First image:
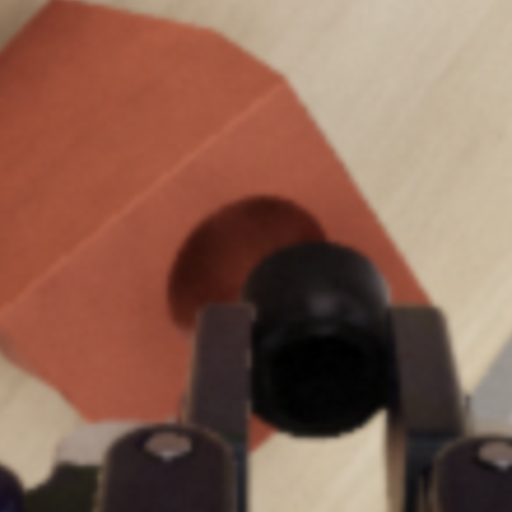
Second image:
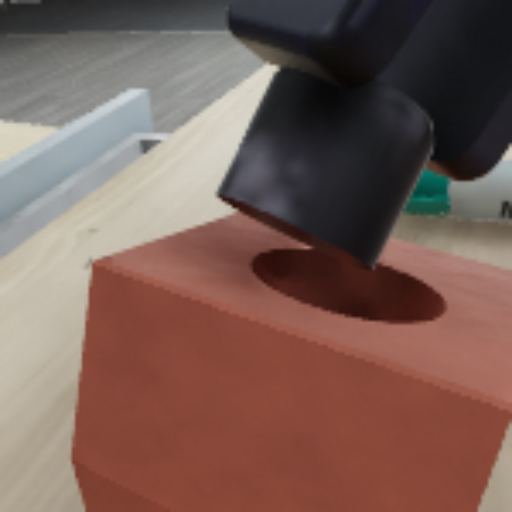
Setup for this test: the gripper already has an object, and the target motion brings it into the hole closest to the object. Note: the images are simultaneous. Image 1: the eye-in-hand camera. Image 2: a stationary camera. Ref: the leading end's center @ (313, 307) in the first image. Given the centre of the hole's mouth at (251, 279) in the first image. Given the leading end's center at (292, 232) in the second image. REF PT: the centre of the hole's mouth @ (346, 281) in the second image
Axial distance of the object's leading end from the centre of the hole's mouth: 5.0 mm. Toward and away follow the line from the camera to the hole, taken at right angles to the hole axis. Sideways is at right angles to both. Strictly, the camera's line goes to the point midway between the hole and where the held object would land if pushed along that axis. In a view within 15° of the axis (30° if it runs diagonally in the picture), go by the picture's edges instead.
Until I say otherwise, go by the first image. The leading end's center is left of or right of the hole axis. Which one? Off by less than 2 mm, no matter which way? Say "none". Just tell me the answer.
Right
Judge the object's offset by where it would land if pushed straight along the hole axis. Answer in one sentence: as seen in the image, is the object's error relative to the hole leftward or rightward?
Its error is rightward.
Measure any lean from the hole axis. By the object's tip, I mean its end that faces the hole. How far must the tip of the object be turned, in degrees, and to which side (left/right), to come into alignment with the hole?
20 degrees, left
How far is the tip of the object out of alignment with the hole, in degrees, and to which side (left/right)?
20 degrees, right
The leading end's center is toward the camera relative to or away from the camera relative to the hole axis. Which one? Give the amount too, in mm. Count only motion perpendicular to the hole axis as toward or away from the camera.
Away, 7 mm
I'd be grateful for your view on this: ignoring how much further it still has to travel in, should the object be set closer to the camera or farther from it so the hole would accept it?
closer
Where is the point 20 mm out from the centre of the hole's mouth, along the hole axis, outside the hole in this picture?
(314, 344)
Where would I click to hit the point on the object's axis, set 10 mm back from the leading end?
(316, 348)
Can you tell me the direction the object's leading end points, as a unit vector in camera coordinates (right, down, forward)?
[-0.06, -0.57, 0.82]
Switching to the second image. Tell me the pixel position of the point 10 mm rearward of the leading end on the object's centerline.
(331, 155)
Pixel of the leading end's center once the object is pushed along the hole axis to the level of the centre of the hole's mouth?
(284, 272)
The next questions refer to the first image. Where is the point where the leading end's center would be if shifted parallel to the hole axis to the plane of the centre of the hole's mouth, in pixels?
(298, 292)
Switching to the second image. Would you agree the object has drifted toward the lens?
Yes
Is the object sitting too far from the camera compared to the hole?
No
